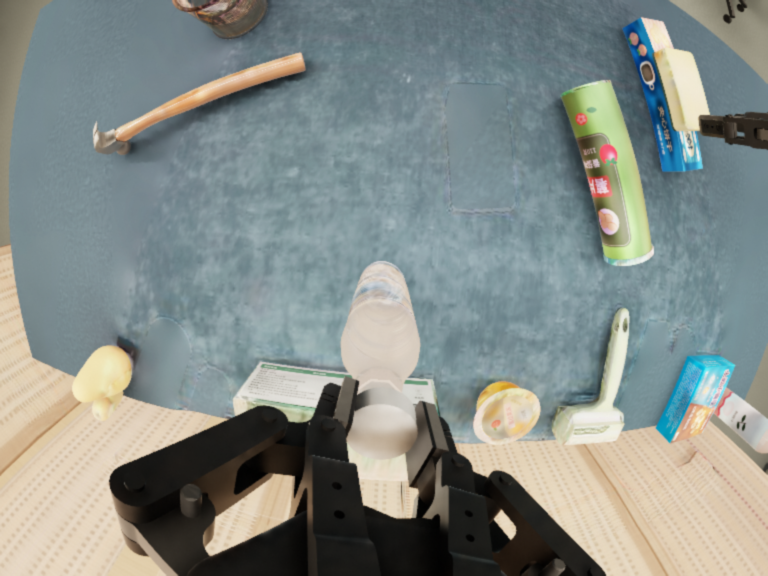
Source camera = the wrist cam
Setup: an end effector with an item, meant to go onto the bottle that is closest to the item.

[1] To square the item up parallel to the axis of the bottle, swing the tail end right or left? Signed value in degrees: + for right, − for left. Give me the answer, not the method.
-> 0
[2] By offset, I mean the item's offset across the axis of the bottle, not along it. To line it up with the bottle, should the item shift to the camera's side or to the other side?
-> the other side
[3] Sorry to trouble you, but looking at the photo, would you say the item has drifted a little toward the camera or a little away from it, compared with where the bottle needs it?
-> toward
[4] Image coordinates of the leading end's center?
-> [381, 415]
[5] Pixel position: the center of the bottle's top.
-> [378, 398]
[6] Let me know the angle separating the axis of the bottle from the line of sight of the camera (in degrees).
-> 35 deg
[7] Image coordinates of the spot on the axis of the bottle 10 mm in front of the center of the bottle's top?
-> [377, 410]
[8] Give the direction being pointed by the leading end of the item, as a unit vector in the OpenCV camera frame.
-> [0.01, -0.24, 0.97]
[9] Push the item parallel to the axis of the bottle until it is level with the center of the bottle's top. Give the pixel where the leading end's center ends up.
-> [382, 390]
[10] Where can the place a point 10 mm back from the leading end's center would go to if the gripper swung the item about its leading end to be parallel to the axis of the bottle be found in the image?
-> [381, 430]
